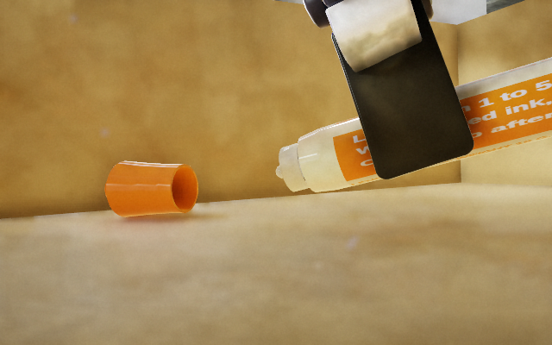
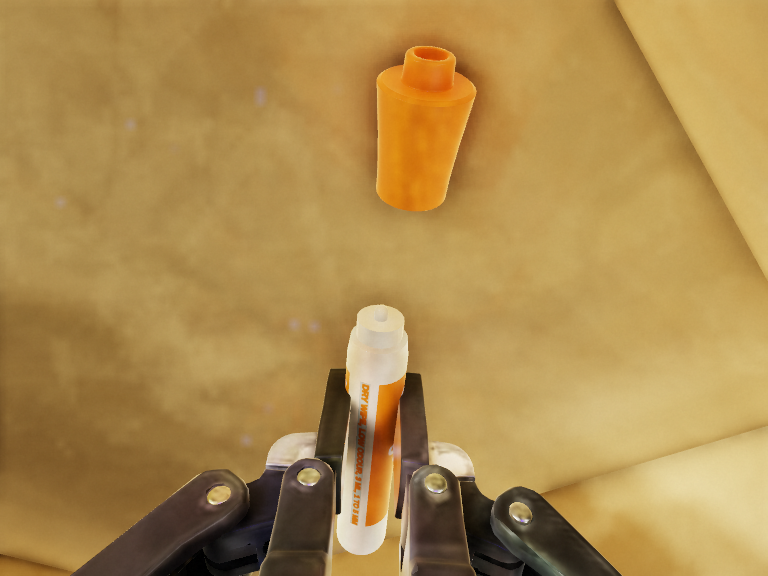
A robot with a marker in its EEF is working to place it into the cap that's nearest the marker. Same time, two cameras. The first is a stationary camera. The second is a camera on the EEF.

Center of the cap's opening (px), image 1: (185, 188)
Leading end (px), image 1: (276, 173)
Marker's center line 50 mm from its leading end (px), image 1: (463, 121)
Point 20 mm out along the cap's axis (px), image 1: (241, 188)
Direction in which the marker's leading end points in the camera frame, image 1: [-0.90, 0.25, 0.37]
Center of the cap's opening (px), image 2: (411, 190)
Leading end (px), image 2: (382, 305)
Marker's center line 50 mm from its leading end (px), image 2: (369, 437)
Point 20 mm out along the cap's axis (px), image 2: (400, 258)
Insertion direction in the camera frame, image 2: [0.09, -0.71, -0.70]
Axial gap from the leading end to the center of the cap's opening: 32.9 mm
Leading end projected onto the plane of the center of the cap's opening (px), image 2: (395, 200)
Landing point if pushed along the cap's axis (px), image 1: (178, 175)
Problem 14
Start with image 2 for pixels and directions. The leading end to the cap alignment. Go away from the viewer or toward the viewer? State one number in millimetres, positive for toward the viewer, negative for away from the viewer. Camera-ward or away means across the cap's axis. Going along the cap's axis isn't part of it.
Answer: -4.6
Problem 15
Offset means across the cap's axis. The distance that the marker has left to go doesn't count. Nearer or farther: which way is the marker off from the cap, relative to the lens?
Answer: Nearer
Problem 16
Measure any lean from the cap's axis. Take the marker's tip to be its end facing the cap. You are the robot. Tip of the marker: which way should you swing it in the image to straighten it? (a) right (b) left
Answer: a
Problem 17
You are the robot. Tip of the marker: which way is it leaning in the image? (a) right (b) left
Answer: b
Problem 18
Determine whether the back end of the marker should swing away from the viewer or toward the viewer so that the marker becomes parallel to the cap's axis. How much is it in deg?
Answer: Away, 13.0°
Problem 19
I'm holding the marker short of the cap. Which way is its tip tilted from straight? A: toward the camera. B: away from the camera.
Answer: B
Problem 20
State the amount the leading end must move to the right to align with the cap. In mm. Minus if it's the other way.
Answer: 3.2
